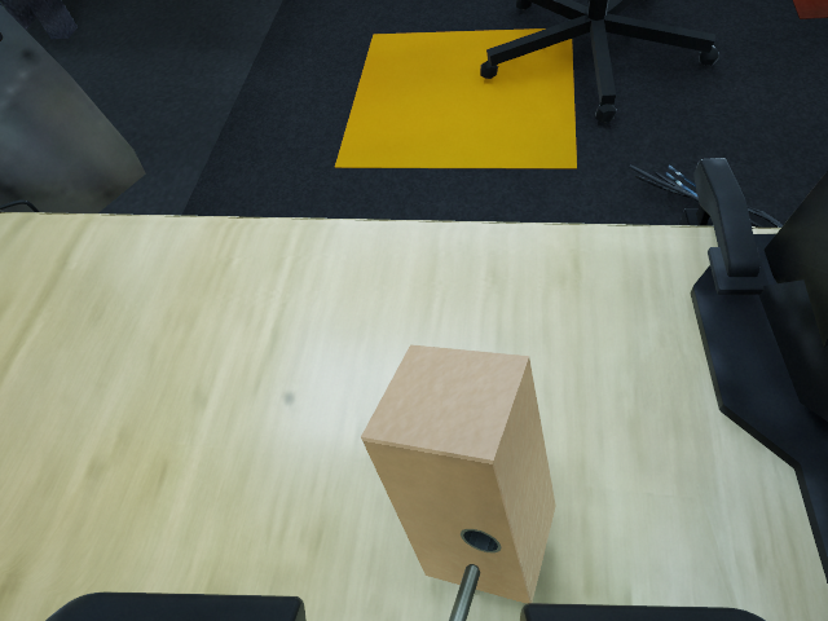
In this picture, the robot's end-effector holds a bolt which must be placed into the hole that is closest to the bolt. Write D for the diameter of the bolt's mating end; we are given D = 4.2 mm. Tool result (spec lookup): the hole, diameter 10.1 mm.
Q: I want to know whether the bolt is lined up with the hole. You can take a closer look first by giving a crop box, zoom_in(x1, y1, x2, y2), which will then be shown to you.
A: zoom_in(400, 481, 540, 621)
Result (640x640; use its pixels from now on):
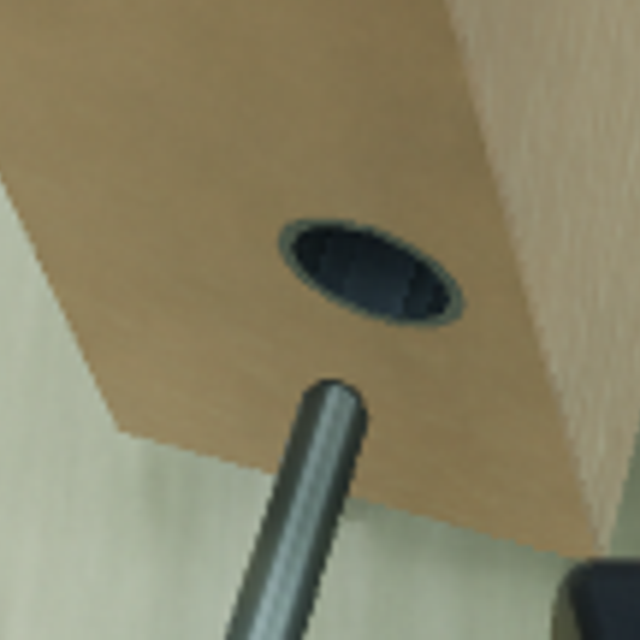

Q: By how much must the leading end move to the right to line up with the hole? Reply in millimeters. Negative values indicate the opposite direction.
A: -0.5
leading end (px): (339, 393)
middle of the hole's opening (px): (369, 273)
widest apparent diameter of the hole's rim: 167 px
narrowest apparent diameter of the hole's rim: 72 px
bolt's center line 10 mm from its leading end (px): (291, 550)
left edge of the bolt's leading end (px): (306, 380)
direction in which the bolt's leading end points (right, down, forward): [0.35, -0.60, 0.72]
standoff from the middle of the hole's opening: 8.1 mm
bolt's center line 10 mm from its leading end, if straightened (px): (287, 555)
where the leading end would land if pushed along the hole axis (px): (378, 272)
